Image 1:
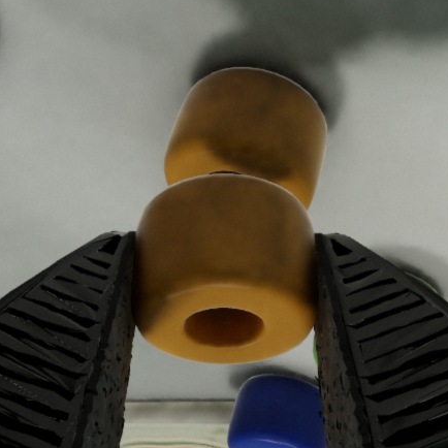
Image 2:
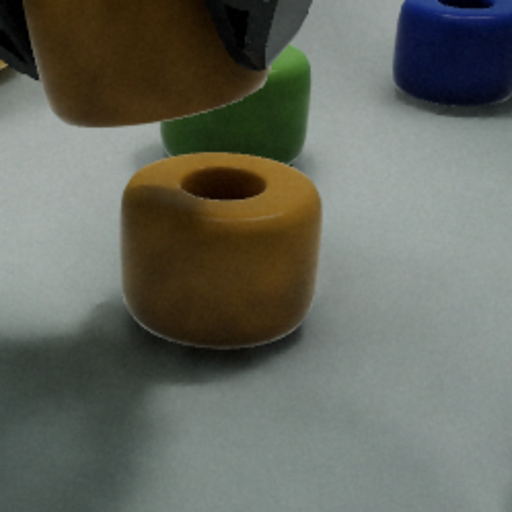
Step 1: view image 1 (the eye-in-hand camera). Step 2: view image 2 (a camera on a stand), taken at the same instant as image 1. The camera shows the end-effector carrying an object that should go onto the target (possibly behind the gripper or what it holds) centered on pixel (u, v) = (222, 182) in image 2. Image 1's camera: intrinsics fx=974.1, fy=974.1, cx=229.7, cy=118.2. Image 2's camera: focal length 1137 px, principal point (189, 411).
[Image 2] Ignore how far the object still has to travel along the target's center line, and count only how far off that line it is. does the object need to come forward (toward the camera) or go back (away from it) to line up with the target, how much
back, 9.2 mm
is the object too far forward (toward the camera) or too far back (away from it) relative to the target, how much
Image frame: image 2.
too far forward, 9.2 mm
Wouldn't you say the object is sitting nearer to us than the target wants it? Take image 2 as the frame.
Yes
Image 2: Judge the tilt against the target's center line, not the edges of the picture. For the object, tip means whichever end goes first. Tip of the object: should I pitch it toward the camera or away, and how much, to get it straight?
Away, 7°
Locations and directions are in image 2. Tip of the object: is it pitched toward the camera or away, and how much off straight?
Toward, 7°
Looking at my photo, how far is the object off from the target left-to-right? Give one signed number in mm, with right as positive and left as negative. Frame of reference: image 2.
-8.0 mm
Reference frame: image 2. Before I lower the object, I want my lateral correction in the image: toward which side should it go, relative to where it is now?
The right.
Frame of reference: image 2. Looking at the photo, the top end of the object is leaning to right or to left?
left
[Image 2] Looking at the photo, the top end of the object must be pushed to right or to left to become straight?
right
